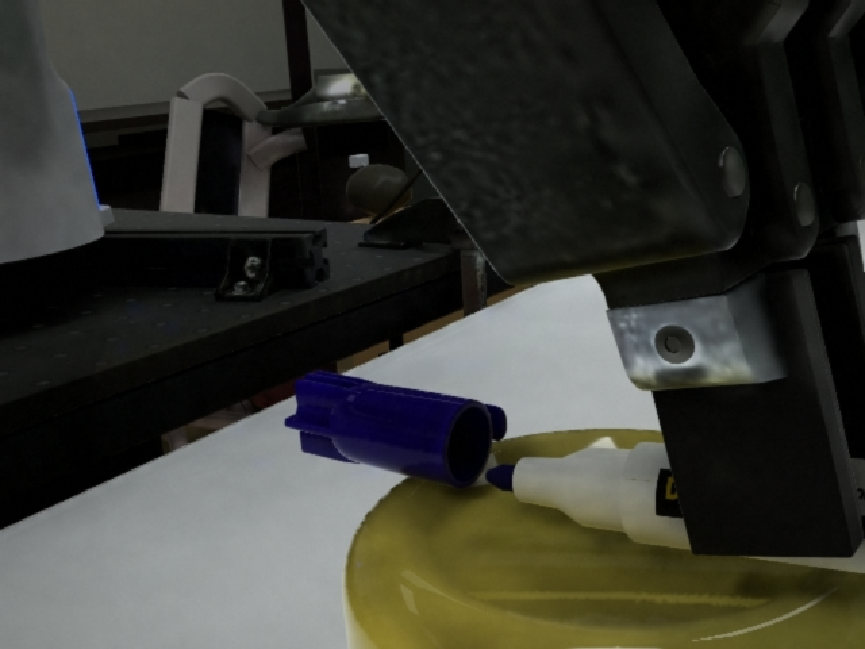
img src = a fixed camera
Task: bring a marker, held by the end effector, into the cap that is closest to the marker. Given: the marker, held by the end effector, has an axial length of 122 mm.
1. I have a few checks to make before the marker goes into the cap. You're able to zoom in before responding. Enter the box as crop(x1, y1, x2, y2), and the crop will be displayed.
crop(340, 329, 660, 649)
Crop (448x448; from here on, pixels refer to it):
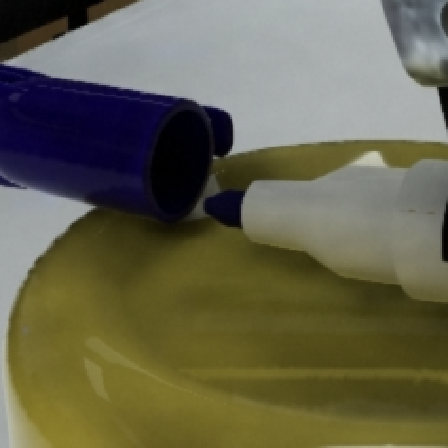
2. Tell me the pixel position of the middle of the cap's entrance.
[180, 162]
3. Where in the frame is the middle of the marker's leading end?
[204, 205]
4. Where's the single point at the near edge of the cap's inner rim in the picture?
[152, 155]
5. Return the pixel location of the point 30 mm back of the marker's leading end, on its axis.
[436, 229]
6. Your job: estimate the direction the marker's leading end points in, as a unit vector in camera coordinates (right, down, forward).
[-0.79, 0.00, 0.61]
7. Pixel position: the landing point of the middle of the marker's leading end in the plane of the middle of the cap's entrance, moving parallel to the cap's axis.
[158, 194]
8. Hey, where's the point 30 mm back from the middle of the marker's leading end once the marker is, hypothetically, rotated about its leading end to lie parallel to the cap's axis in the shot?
[439, 258]
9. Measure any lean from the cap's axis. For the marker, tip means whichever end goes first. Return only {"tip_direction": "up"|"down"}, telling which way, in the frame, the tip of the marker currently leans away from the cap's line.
{"tip_direction": "down"}
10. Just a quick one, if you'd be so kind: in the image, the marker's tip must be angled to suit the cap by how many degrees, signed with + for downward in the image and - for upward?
-5.7°
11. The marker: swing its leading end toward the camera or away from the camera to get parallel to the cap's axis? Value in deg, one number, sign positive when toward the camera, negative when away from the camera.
3.4
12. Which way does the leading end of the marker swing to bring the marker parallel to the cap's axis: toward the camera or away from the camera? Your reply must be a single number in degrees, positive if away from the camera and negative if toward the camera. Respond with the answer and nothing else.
-3.4
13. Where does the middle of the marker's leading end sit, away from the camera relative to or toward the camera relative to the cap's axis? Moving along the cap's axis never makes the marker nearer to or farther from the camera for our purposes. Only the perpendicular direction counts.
Toward
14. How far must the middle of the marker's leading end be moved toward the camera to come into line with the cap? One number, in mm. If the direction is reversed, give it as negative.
-3.5
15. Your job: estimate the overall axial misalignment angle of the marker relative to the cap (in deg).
6.6 degrees
